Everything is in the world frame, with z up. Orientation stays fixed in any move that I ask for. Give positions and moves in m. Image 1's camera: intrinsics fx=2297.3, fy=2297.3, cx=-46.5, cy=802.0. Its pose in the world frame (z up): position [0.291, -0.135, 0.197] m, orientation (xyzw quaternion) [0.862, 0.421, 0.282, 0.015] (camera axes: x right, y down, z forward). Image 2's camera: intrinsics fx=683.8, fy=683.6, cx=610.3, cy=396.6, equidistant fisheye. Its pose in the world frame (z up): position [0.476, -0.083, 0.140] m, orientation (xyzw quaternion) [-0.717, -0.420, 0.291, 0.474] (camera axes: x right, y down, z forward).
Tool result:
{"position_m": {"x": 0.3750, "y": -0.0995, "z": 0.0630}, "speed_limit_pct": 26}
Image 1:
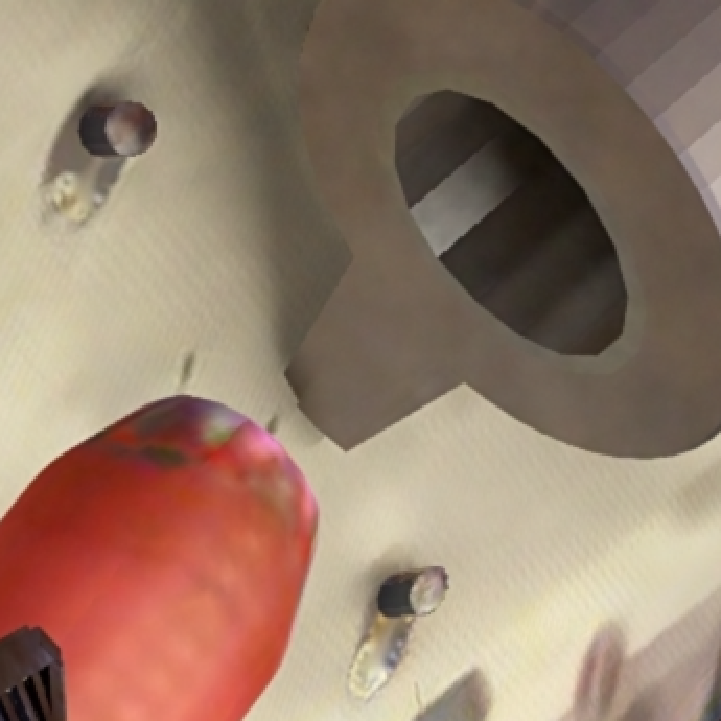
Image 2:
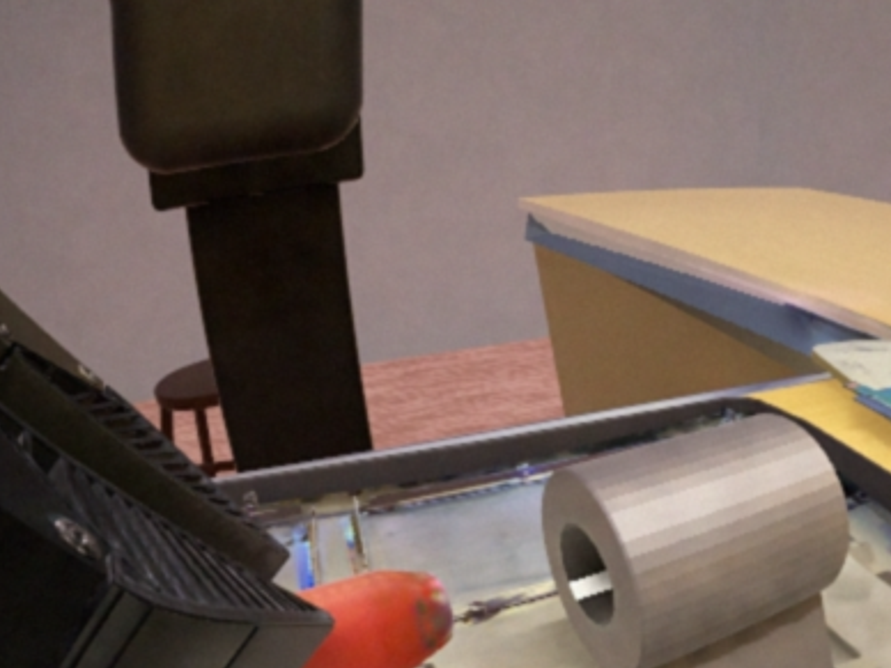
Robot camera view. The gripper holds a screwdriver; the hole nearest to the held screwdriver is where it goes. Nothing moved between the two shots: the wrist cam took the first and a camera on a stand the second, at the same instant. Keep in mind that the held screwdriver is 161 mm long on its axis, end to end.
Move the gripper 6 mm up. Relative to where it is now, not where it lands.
{"x": 0.0000, "y": 0.0000, "z": 0.0060}
